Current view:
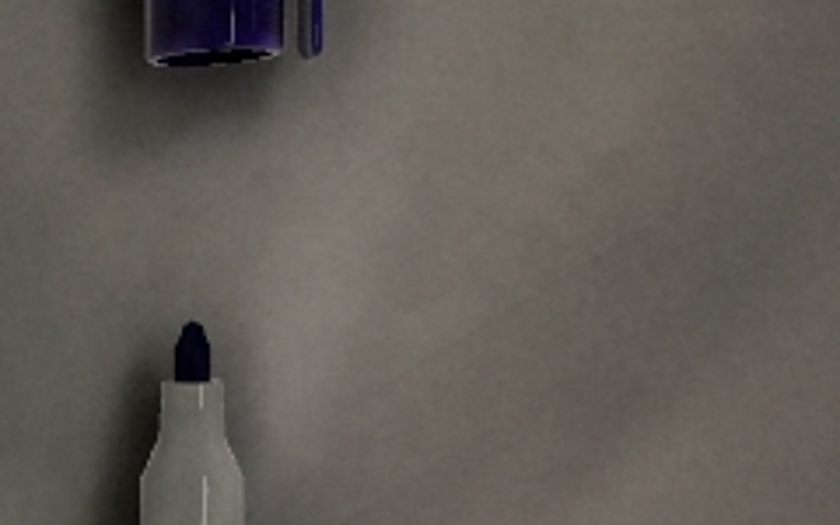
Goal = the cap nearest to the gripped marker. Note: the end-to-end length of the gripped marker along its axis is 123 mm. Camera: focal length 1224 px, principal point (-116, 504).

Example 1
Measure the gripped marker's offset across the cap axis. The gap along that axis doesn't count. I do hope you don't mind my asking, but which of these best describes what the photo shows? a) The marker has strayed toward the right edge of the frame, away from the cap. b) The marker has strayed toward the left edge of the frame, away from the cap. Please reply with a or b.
b
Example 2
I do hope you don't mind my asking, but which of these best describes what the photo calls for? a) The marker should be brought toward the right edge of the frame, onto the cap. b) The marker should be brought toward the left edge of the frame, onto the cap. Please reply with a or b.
a
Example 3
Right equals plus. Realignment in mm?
1.8 mm
